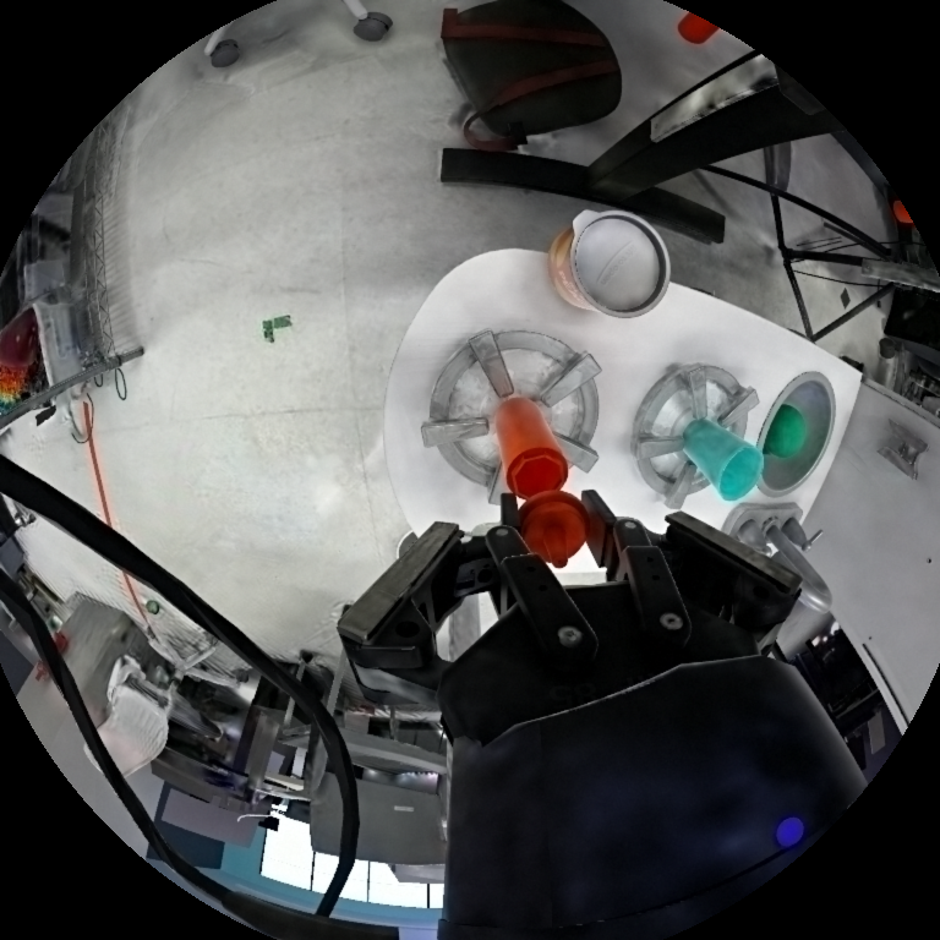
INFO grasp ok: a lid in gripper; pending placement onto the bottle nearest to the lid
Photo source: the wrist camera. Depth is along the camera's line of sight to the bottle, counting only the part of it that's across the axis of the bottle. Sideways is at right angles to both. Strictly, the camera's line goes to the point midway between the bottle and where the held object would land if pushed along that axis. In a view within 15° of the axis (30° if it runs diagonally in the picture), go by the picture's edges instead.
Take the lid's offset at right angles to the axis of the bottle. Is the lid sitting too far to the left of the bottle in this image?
Yes
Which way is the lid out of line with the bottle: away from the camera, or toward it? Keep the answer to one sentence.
It is out of line away from the camera.
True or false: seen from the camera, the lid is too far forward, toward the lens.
False
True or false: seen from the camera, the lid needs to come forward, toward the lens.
True
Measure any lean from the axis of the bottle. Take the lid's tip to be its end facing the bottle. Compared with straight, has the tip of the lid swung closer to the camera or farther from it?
farther
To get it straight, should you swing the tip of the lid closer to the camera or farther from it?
closer
